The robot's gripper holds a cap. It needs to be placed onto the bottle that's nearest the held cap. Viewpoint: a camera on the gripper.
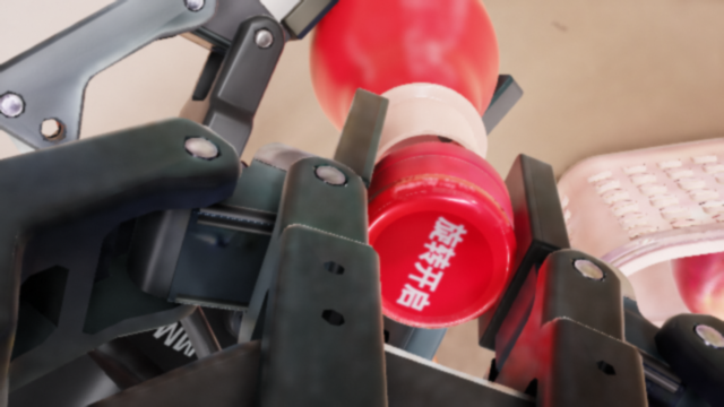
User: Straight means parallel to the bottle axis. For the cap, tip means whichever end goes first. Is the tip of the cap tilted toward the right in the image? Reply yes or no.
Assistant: yes
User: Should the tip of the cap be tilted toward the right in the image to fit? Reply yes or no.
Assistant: no
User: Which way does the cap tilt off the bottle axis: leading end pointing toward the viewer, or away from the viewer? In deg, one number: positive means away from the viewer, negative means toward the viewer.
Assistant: +2
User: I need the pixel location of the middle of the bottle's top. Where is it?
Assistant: [425, 187]
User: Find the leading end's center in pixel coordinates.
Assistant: [433, 210]
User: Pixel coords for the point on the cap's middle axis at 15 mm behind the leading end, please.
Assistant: [431, 252]
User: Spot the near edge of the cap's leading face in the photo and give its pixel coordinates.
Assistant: [422, 140]
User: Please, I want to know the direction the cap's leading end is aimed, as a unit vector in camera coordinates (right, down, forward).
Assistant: [0.09, -0.45, 0.89]
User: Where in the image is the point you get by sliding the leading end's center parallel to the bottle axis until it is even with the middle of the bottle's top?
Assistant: [429, 189]
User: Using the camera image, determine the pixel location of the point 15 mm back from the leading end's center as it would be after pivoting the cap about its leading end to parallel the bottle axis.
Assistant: [439, 253]
